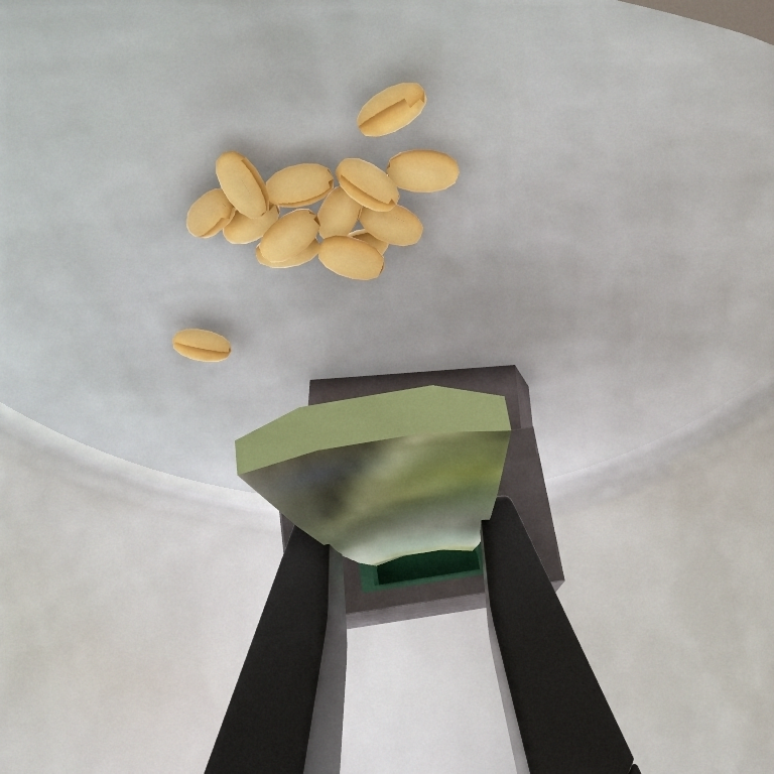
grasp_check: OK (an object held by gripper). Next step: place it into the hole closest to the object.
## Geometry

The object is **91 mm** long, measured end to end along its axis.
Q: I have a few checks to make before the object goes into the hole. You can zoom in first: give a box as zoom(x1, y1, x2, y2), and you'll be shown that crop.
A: zoom(340, 430, 530, 620)
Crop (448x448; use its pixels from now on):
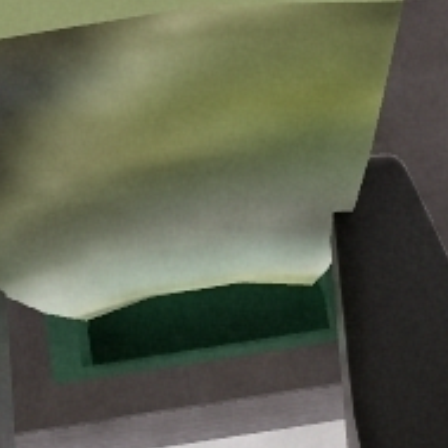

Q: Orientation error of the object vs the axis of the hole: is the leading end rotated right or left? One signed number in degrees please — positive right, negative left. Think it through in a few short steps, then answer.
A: Leading end at (194, 270)
50 mm back along its center line: (149, 156)
If it were straight, that would be at (149, 123)
The difference has a component of 0.4 px right
At about 18.44 px/mm, that's 0.4 / 18.44 = 0.0 mm
Its tail end leans asin(0.0 / 50) = 0° that way
So: 0

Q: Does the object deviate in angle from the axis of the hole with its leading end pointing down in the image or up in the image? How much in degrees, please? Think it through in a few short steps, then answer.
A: Leading end at (194, 270)
50 mm back along its center line: (149, 156)
If it were straight, that would be at (149, 123)
The difference has a component of 32.9 px down in the image
At about 18.26 px/mm, that's 32.9 / 18.26 = 1.8 mm
Its tail end leans asin(1.8 / 50) = 2° that way, so its leading end points up in the image
So: Up, 2°

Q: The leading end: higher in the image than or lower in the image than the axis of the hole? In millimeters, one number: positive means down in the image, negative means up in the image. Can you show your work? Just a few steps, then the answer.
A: Leading end at (194, 270), hole at (199, 294)
Gap along the axis ≈ 12.2 mm
Pushed straight in, it lands at (201, 293)
Its miss has a component of 0.6 px up in the image
Scale that way ≈ 12.38 px/mm
Offset = 0.6 / 12.38 = 0.0 mm
So: 0.0

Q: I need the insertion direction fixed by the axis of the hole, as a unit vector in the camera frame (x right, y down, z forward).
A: [0.09, 0.32, 0.94]

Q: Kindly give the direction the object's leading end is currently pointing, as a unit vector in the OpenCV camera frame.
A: [0.08, 0.29, 0.95]

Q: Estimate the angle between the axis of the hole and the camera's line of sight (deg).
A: 9°
